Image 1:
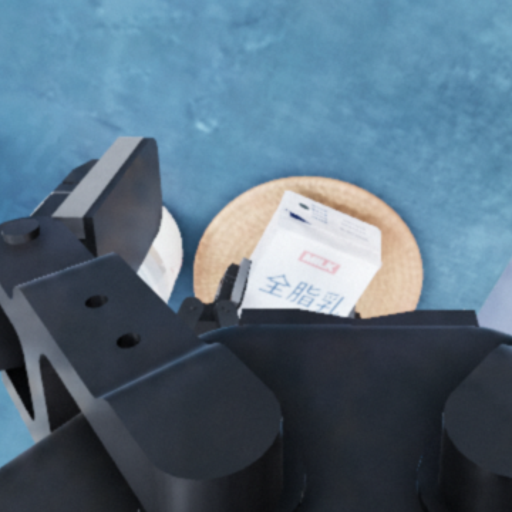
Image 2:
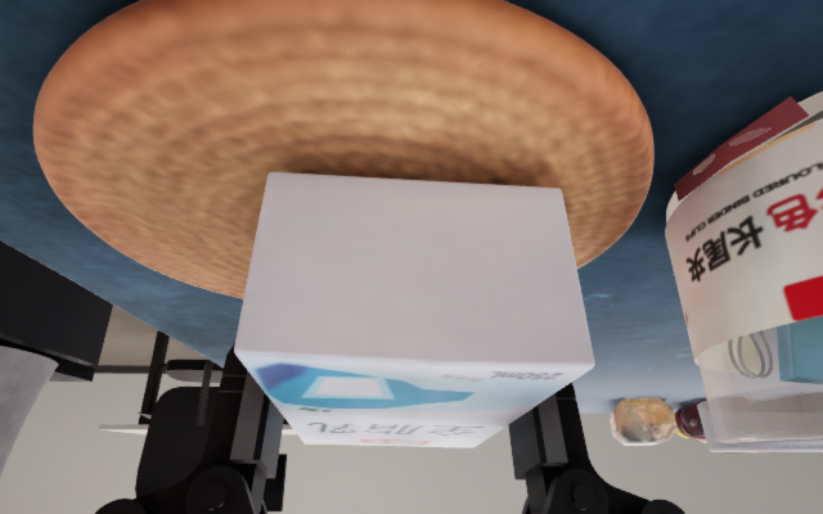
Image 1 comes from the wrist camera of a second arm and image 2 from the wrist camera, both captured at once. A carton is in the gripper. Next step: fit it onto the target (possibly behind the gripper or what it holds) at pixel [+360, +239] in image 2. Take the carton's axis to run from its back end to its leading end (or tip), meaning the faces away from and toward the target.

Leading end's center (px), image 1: x=298, y=268
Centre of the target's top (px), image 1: x=307, y=284
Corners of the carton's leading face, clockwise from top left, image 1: x=287, y=188, x=379, y=227, x=308, y=339, x=222, y=307
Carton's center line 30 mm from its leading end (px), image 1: x=293, y=300
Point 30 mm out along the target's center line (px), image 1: x=304, y=312
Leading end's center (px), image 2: x=401, y=287
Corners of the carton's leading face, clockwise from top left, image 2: x=267, y=169, x=563, y=186, x=468, y=346, x=313, y=342
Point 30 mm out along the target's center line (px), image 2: x=356, y=342
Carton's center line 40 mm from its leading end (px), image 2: x=400, y=421
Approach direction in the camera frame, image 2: [-0.01, -0.92, 0.39]
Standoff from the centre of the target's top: 9 mm
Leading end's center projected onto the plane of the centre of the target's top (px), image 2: x=401, y=260
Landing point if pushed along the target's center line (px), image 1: x=299, y=261
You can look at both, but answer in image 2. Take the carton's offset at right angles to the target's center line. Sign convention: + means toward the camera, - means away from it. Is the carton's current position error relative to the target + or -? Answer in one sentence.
The error is -.
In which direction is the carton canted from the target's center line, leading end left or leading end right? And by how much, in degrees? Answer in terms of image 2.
Right, 0.7°
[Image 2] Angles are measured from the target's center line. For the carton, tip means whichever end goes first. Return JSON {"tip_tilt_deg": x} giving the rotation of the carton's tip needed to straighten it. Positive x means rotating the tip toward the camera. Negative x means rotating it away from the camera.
{"tip_tilt_deg": 6.6}
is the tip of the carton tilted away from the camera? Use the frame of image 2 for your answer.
yes
